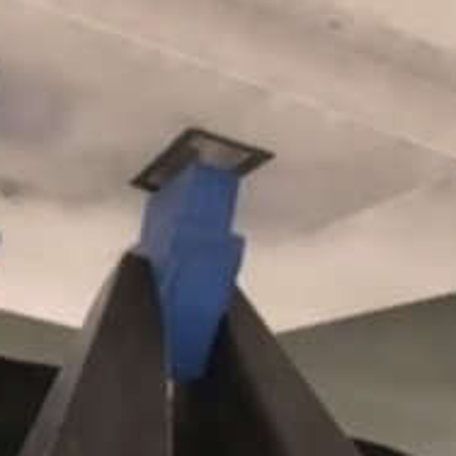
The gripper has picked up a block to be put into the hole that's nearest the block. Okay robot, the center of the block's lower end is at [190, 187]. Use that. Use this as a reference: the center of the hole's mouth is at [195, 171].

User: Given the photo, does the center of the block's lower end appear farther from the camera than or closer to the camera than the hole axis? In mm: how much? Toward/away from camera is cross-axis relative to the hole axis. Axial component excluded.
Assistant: farther, 4.2 mm
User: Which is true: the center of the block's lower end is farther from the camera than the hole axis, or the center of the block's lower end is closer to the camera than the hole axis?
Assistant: farther
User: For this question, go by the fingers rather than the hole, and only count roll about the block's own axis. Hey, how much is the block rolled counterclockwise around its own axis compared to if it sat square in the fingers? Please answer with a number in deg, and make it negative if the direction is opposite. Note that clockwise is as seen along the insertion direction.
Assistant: 0
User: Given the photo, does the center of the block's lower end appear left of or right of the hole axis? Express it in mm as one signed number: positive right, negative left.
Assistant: -0.2
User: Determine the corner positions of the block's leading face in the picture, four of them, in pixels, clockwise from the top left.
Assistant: [146, 198], [196, 159], [241, 174], [185, 210]
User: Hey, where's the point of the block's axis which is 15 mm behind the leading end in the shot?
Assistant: [172, 289]
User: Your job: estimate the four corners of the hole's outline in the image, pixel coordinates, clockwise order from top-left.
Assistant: [140, 184], [197, 134], [259, 155], [192, 201]
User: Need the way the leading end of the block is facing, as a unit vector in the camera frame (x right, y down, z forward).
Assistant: [0.19, -0.92, 0.33]
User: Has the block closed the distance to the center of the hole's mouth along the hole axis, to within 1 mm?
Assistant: yes
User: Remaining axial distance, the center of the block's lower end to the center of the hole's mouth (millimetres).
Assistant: 0.7 mm
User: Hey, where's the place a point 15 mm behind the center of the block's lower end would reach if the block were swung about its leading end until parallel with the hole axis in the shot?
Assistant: [173, 289]
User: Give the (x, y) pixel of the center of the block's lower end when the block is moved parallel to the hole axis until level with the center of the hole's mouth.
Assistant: [191, 182]
